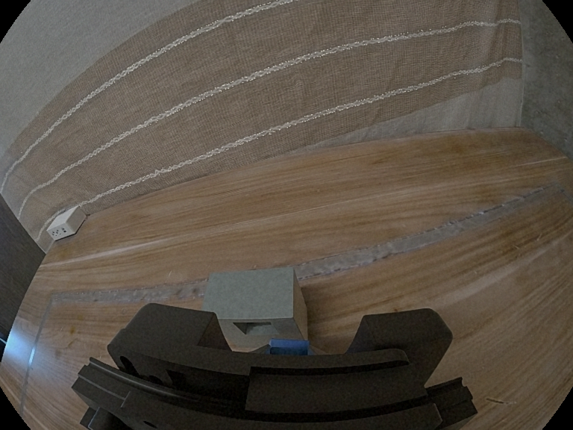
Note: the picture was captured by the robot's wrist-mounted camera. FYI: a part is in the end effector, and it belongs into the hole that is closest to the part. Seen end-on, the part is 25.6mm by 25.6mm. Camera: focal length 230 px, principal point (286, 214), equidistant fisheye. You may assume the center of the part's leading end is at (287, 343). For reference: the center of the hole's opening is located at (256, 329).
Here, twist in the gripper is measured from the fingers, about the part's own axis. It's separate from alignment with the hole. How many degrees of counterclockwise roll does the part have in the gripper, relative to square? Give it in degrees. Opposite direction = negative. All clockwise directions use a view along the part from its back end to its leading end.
-9
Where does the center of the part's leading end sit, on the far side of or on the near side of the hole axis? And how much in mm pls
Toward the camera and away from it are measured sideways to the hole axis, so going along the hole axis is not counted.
Hard to tell from this view: somewhere between 1 mm to the near side and 9 mm to the far side. I'd look again from closer, or from another side.
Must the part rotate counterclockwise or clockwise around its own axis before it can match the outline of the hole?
counterclockwise
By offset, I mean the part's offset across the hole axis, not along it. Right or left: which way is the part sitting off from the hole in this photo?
right
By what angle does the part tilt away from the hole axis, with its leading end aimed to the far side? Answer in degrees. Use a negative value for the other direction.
-2
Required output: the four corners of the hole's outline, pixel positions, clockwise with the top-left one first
(231, 322), (270, 322), (279, 334), (245, 334)
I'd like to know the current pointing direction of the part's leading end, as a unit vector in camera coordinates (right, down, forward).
[0.03, -0.70, 0.72]
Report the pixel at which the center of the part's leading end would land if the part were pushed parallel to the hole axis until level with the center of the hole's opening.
(287, 331)
